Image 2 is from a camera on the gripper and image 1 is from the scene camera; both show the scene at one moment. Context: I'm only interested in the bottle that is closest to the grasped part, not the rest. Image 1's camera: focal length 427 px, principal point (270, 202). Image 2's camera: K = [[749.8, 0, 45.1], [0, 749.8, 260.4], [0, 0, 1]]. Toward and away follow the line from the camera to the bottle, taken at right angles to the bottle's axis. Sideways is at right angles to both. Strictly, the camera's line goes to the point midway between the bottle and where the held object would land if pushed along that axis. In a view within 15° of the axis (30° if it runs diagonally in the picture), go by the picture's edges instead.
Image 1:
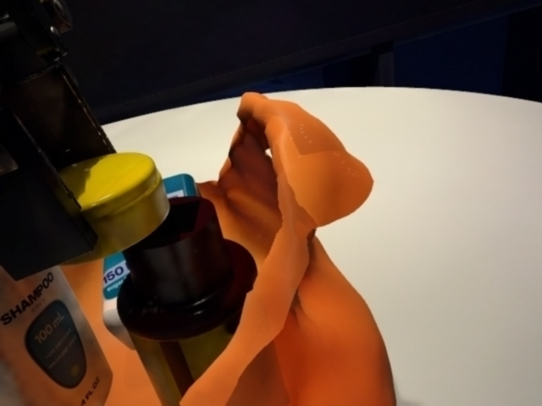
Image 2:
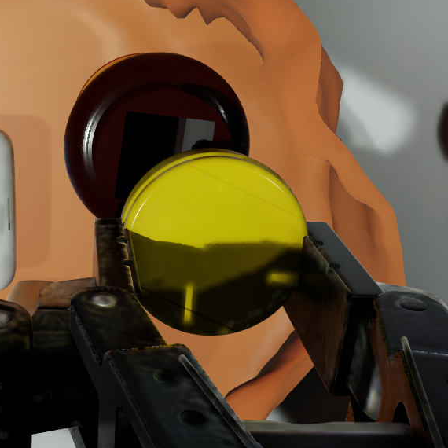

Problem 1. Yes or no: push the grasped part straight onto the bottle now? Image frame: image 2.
No. Shift the grasped part 9.4 mm to the left and 15.8 mm toward the top of the picture. Then guide it straight on.
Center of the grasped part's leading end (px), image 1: (103, 224)
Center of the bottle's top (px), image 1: (166, 220)
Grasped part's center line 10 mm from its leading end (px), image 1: (90, 195)
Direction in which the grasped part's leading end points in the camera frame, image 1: [0.20, 0.86, 0.47]
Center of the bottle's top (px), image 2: (164, 160)
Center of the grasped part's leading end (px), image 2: (205, 233)
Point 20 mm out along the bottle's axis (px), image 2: (172, 173)
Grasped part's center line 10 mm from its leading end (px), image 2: (211, 245)
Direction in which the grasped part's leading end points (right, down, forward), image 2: [0.06, -0.28, 0.96]
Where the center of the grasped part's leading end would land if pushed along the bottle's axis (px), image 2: (200, 226)
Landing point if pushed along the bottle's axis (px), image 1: (113, 247)
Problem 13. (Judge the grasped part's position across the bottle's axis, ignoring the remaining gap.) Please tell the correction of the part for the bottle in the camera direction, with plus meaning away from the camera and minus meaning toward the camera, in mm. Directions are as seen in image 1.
+4.8 mm
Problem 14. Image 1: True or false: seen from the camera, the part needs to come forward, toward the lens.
False
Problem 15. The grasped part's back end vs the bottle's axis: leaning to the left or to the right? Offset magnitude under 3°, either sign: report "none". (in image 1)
none
